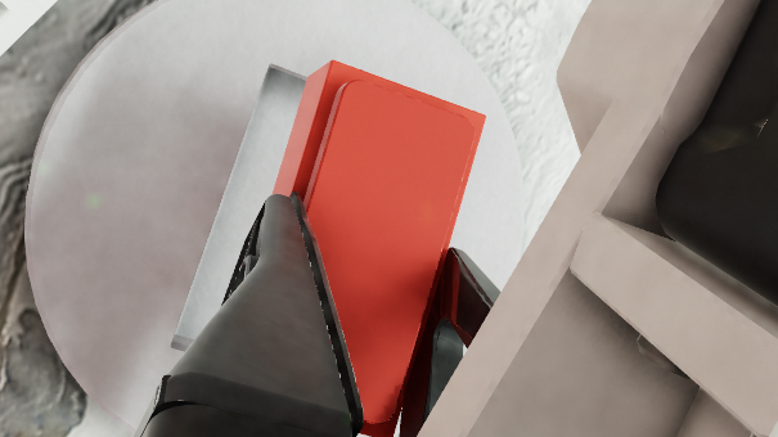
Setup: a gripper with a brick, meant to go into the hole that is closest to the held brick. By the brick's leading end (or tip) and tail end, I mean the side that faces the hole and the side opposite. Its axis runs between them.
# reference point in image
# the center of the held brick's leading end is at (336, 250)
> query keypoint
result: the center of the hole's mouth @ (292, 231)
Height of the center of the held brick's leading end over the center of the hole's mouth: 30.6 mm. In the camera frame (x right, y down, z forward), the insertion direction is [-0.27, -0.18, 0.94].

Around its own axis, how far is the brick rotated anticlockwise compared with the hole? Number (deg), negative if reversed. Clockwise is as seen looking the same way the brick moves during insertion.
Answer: 1
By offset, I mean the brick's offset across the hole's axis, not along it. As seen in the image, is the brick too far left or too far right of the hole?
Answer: Too far right
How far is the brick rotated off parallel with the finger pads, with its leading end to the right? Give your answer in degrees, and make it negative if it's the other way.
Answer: 2
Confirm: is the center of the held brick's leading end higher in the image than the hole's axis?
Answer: yes
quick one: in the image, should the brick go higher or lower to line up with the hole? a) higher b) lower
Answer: b
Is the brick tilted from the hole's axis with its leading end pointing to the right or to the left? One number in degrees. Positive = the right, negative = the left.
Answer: 1
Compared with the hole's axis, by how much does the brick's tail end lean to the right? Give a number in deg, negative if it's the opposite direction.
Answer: -1
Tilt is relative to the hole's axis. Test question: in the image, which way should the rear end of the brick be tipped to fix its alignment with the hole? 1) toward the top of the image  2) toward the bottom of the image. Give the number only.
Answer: 2
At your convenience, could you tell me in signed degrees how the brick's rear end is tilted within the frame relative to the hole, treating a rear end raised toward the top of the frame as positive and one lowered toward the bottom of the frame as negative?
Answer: +10°
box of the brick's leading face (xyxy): [214, 74, 450, 423]
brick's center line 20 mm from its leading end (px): (363, 252)
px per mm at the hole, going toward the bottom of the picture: 4.2
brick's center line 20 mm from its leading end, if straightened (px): (366, 271)
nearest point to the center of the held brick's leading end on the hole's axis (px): (328, 257)
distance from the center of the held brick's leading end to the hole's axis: 2 mm
